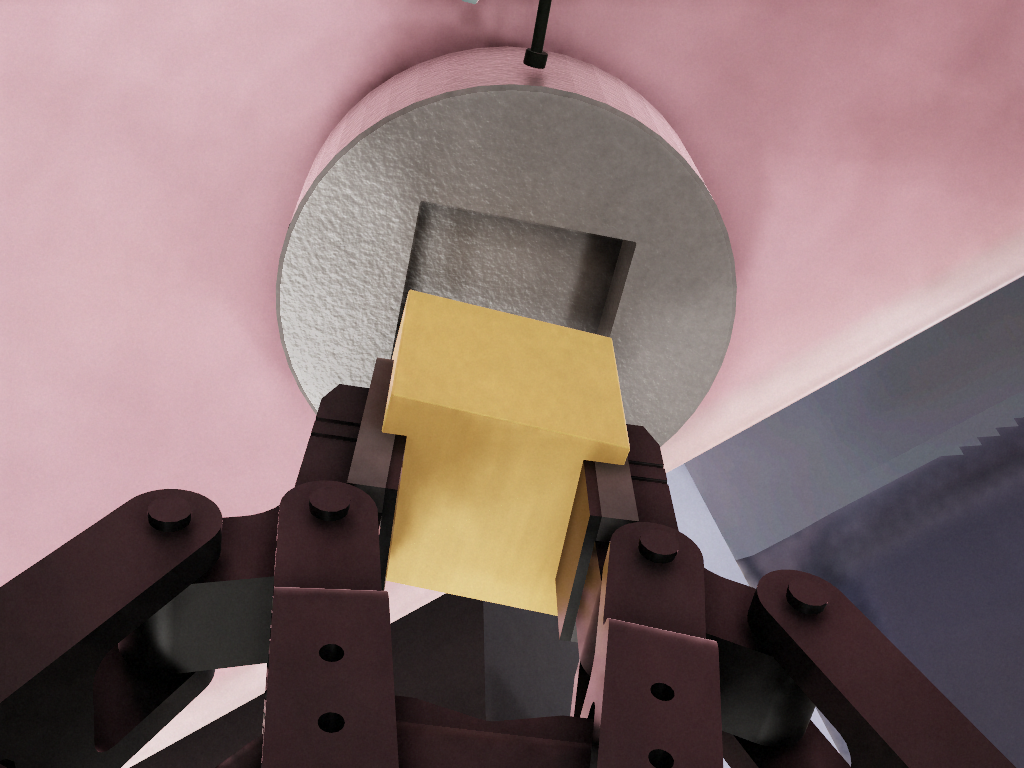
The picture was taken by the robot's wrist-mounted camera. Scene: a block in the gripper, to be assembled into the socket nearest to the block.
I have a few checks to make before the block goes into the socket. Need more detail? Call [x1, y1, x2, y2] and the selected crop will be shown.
[190, 40, 700, 550]
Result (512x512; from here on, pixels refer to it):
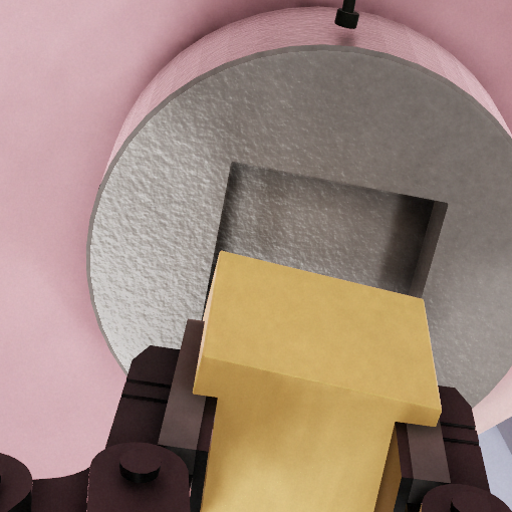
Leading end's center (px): x=298, y=357
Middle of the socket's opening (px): x=319, y=276
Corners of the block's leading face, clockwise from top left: x=220, y=249, x=424, y=298, x=368, y=454, x=179, y=412
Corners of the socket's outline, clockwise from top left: x=231, y=161, x=448, y=203, x=397, y=380, x=196, y=345
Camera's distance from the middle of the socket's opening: 21.5 cm
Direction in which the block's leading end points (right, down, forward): [0.00, -0.51, 0.86]
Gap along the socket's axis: 23.8 mm
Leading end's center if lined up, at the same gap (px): x=323, y=338
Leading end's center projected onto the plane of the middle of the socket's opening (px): x=296, y=294

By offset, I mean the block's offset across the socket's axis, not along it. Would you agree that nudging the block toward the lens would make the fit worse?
No

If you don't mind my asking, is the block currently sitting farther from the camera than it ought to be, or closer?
farther

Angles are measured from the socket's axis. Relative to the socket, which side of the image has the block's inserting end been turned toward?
Right

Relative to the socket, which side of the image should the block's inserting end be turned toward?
Left

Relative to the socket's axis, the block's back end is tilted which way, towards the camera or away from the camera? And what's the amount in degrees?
1° away

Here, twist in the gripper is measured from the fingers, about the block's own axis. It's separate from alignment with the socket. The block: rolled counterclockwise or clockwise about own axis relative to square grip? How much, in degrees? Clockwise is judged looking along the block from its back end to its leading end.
6° clockwise

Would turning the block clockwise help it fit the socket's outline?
No.

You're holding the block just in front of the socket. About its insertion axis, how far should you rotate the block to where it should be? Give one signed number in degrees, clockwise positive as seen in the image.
-3°

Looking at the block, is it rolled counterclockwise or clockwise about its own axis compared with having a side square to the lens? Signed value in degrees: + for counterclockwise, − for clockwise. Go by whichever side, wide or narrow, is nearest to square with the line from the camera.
-13
